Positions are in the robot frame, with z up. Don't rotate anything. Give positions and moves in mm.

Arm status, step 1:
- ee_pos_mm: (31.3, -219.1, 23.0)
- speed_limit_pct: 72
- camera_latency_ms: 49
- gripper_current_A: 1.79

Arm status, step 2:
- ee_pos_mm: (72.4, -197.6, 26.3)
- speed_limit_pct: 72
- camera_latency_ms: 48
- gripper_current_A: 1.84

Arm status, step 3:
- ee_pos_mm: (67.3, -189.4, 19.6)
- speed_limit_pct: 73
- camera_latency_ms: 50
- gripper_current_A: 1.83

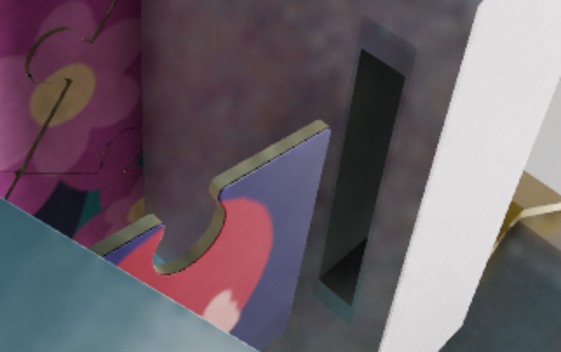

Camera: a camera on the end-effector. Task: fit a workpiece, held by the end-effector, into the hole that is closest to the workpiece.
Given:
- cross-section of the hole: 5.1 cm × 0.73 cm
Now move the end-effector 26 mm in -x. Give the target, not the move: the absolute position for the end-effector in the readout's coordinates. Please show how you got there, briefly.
Now at (67.3, -189.4, 19.6)
Move by (-26.0, 0.0, 0.0)
x: 67.3 - 26.0 = 41.3
y: -189.4 + 0.0 = -189.4
z: 19.6 + 0.0 = 19.6
Final answer: (41.3, -189.4, 19.6)

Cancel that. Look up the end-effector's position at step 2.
(72.4, -197.6, 26.3)
